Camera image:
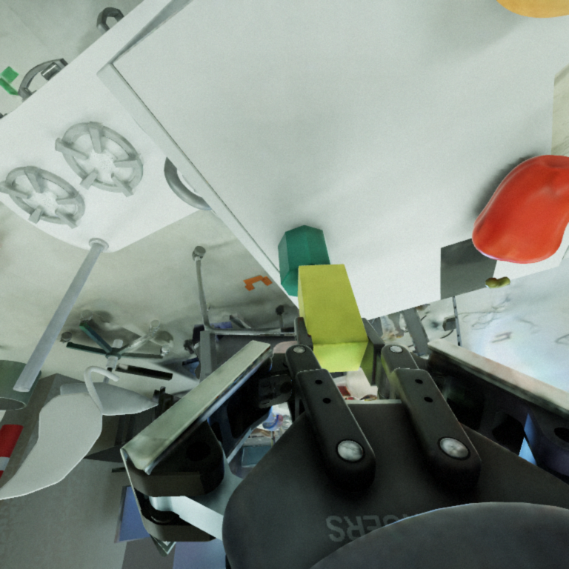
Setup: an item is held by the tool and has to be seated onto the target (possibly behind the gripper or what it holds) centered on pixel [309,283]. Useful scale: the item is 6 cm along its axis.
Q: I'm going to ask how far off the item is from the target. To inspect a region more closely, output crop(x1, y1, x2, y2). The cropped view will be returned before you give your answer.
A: crop(230, 200, 440, 410)
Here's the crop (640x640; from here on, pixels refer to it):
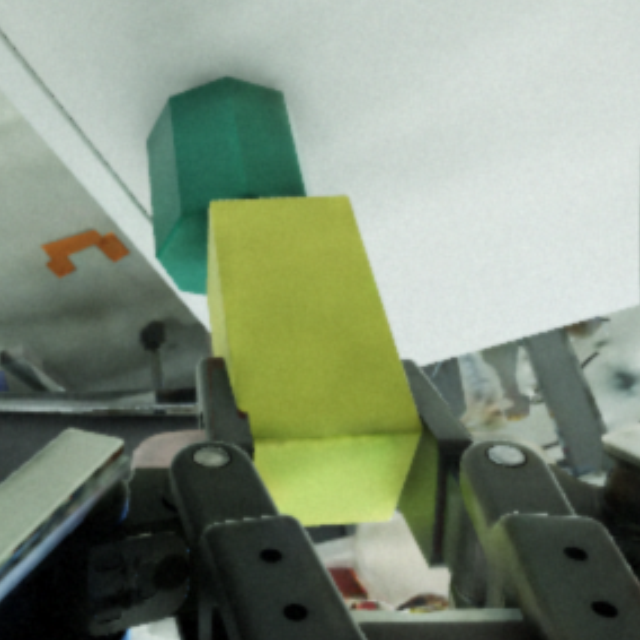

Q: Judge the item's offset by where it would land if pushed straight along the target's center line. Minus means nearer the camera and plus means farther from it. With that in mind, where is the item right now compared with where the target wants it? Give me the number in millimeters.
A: -5.8 mm

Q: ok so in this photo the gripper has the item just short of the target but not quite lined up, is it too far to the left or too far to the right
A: too far to the right

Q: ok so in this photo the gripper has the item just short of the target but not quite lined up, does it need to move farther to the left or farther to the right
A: farther to the left

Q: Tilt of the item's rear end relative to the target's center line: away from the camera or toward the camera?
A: Toward

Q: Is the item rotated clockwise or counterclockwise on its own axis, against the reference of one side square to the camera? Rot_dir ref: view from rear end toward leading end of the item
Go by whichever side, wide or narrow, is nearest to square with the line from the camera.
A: Clockwise

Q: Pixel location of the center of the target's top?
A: (241, 253)

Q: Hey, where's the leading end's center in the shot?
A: (273, 247)

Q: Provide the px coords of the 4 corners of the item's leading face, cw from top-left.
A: (209, 198), (349, 192), (331, 289), (206, 295)

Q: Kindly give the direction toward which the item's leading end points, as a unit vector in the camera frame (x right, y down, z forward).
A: [-0.05, -0.70, 0.71]

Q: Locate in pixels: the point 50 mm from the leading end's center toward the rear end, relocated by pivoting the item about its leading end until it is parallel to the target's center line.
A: (312, 455)

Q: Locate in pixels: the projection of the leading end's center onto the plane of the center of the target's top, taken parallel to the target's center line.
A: (271, 232)

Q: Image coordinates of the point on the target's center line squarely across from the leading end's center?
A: (243, 267)
